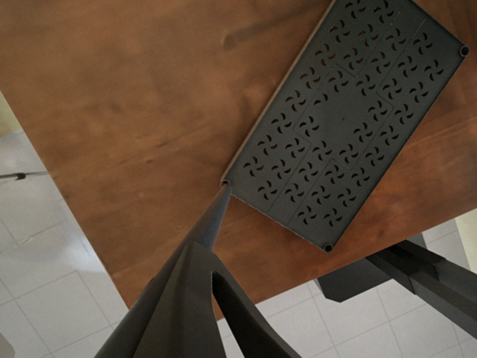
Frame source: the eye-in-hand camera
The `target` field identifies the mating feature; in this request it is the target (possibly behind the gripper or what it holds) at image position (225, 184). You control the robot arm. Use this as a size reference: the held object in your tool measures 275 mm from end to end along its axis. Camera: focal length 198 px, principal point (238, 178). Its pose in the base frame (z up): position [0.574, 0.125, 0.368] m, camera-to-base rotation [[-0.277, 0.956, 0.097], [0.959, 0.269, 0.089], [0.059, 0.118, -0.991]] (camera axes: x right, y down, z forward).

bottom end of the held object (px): (227, 188)
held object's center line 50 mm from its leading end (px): (224, 193)
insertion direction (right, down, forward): [-0.06, -0.12, 0.99]
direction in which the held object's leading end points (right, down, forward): [0.02, -0.09, 1.00]

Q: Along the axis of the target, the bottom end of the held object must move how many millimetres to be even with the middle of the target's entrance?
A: Unclear from nearly end-on: about 1 to 33 mm. A look from the side would settle it.
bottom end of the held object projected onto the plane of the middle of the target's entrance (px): (227, 187)
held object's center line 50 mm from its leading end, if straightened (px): (227, 194)

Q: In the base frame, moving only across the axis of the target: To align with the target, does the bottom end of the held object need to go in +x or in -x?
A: -x

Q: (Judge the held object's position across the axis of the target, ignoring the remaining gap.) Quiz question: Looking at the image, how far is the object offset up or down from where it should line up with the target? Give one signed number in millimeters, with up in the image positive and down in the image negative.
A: -4 mm

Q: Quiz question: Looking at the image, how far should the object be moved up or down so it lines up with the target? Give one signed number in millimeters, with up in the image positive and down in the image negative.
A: +4 mm

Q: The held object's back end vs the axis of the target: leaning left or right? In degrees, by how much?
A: left, 4°

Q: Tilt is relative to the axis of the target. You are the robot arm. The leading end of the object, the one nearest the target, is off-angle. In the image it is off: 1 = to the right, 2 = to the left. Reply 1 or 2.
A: 1

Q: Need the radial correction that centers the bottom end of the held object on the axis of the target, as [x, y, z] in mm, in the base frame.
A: [-2.7, -4.7, 0.0]

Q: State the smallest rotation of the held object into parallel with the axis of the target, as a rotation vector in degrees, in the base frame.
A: [-5, 0, 0]

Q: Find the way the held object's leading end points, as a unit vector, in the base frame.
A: [0.00, 0.08, -1.00]
